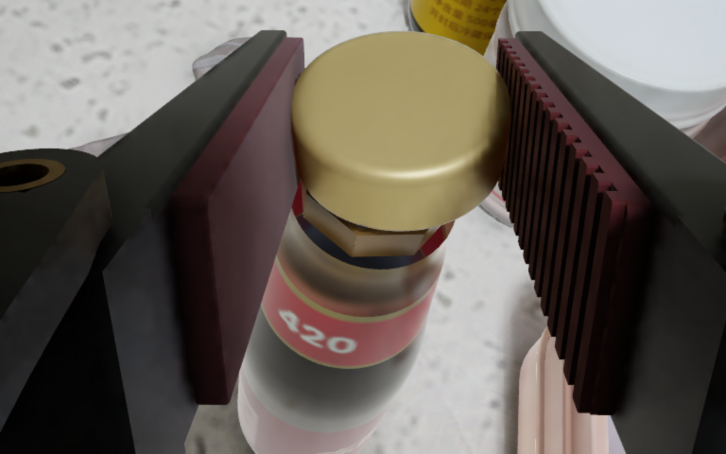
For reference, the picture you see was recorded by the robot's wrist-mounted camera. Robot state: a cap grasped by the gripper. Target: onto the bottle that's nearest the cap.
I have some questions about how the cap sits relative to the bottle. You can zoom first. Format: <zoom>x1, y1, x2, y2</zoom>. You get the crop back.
<zoom>260, 0, 560, 300</zoom>
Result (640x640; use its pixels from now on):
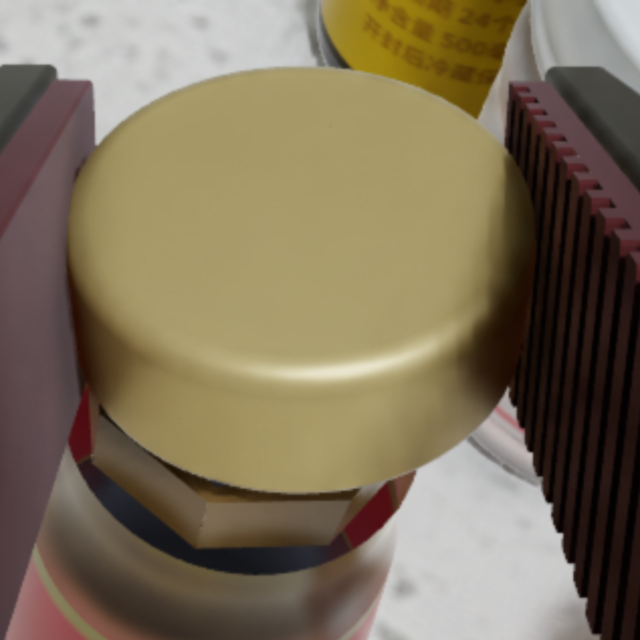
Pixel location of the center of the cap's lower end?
(296,323)
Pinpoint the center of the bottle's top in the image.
(262,351)
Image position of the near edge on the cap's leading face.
(235,490)
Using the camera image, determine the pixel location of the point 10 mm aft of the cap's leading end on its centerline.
(299,223)
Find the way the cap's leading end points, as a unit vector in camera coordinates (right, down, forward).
[0.02, 0.63, 0.78]
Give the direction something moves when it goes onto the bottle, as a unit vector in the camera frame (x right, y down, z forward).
[-0.14, 0.44, 0.88]
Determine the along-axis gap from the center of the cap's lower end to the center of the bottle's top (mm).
4.8 mm
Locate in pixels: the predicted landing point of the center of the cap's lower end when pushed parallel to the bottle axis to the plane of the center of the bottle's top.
(285,356)
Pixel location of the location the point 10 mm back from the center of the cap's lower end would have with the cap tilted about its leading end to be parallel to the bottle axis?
(323,246)
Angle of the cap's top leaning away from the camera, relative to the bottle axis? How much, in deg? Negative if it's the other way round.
9
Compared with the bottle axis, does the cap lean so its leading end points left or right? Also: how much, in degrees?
right, 12°
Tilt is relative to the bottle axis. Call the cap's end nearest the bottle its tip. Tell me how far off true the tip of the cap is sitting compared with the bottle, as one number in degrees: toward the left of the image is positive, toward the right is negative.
-12°
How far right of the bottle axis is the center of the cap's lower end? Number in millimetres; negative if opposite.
1.8
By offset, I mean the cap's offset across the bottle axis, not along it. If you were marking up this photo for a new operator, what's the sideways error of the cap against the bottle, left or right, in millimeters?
Right, 1.8 mm
